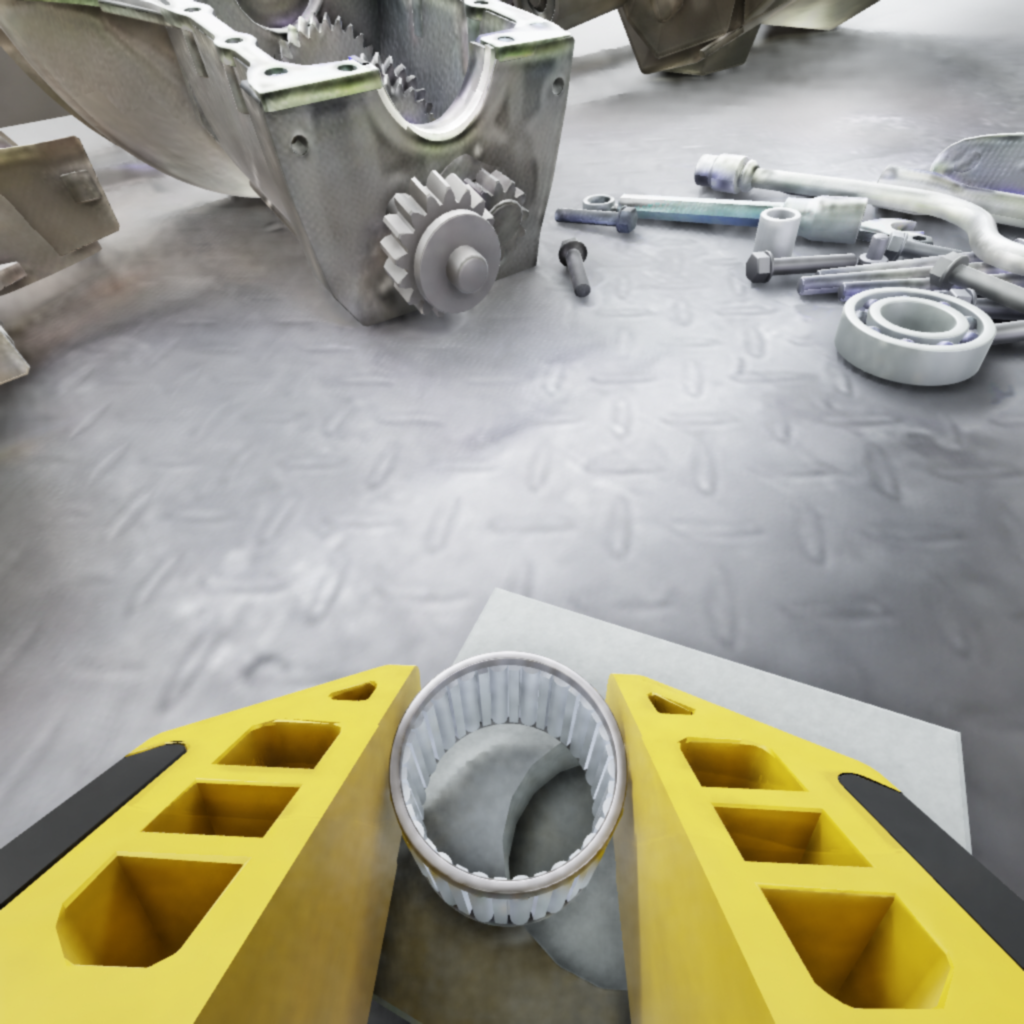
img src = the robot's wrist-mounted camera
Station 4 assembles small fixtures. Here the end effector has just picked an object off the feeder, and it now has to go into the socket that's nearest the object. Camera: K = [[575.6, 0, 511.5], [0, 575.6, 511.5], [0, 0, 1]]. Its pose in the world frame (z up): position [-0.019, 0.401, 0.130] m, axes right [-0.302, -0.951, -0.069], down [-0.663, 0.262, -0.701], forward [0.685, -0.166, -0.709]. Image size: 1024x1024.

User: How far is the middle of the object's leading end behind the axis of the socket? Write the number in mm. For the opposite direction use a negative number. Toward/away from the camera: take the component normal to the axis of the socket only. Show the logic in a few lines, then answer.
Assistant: Leading end at [508, 809], socket at [616, 844]
Gap along the axis ≈ 2.9 mm
Pushed straight in, it lands at [509, 815]
Its miss has a component of 27.3 px away from the viewer
Scale that way ≈ 6.74 px/mm
Offset = 27.3 / 6.74 = 4.1 mm
So: 4.1
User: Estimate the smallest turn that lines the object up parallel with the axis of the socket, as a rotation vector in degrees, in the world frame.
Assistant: [-4, 2, 0]
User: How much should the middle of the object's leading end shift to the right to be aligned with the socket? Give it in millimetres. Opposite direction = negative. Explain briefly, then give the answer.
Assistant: Leading end at [508, 809], socket at [616, 844]
Gap along the axis ≈ 2.9 mm
Pushed straight in, it lands at [509, 815]
Its miss has a component of 105.6 px to the left
Scale that way ≈ 6.16 px/mm
Offset = 105.6 / 6.16 = 17.1 mm
So: 17.1
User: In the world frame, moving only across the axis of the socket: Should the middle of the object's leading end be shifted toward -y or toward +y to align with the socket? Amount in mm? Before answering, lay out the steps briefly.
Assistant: Move to the right ≈ 17.1 mm, along [-0.34, -0.94, 0.00]
Move away from the viewer ≈ -4.0 mm, along [0.94, -0.34, 0.00]
y: 17.1 × -0.94 + -4.0 × -0.34 = -14.7 mm
So: 14.7 mm -y
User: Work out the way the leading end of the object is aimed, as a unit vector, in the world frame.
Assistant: [0.03, 0.06, -1.00]
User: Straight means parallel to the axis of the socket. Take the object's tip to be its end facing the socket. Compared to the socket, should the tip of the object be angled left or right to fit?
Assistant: Right.
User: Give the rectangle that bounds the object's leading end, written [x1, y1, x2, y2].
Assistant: [411, 715, 605, 927]
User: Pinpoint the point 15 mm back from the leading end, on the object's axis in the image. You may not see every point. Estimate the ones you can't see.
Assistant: [508, 775]
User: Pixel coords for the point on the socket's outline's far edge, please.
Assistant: [606, 731]
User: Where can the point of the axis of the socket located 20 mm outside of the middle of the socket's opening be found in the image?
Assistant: [624, 800]
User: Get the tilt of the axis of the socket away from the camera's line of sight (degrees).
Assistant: 15
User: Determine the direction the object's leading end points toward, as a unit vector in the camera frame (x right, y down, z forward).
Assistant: [0.00, 0.70, 0.72]
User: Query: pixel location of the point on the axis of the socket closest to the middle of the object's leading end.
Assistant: [617, 838]
